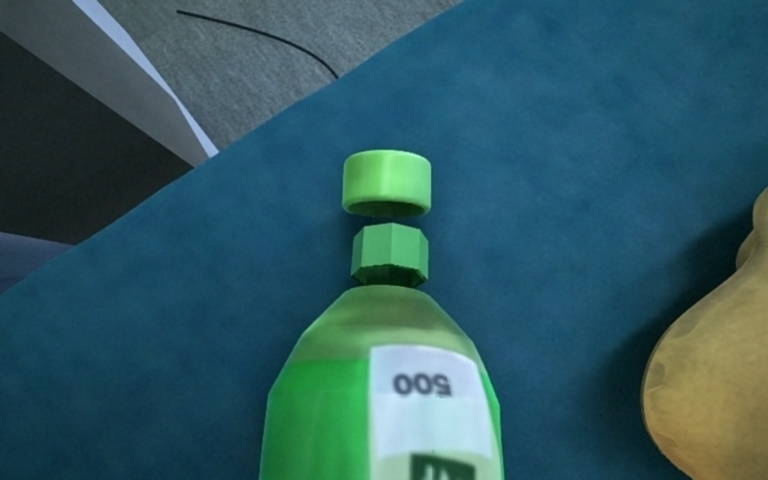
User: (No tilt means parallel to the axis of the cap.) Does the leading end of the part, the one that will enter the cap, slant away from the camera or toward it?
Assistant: away
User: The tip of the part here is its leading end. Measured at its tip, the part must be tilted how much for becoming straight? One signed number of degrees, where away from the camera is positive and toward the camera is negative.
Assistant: -16°
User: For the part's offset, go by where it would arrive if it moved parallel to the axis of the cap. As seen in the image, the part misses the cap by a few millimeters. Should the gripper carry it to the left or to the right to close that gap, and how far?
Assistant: To the left, 2 mm
